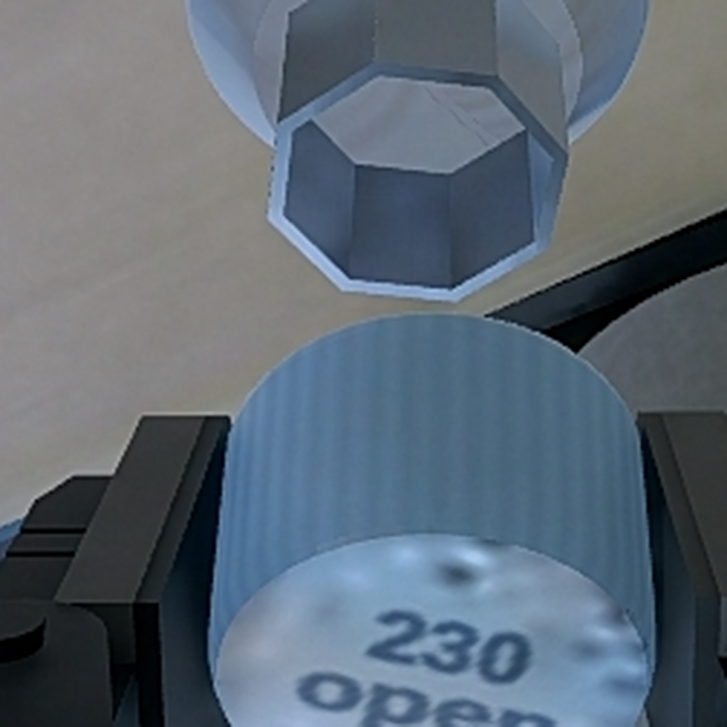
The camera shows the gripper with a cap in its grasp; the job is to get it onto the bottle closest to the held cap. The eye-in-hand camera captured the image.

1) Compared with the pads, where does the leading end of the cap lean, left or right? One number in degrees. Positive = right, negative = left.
0
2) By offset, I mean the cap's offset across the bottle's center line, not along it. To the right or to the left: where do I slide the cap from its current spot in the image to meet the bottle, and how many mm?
To the left, 2 mm
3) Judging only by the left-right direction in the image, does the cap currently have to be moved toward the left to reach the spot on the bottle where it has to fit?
Yes
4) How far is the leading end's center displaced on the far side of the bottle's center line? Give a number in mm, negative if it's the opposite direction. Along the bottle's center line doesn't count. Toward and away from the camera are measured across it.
5
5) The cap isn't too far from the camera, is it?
Yes, it is.
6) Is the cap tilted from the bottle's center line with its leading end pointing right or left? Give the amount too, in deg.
right, 1°
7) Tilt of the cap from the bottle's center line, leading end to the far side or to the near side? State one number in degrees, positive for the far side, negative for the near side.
1
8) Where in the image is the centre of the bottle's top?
[416, 187]
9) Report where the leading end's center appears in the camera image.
[434, 465]
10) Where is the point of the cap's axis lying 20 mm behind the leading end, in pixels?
[432, 660]
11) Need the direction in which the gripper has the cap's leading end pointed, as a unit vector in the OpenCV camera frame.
[0.00, -0.60, 0.80]
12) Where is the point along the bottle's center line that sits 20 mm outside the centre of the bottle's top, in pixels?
[415, 333]
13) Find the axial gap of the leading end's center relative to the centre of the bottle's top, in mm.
30 mm
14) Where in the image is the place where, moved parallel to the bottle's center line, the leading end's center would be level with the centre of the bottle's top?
[434, 231]
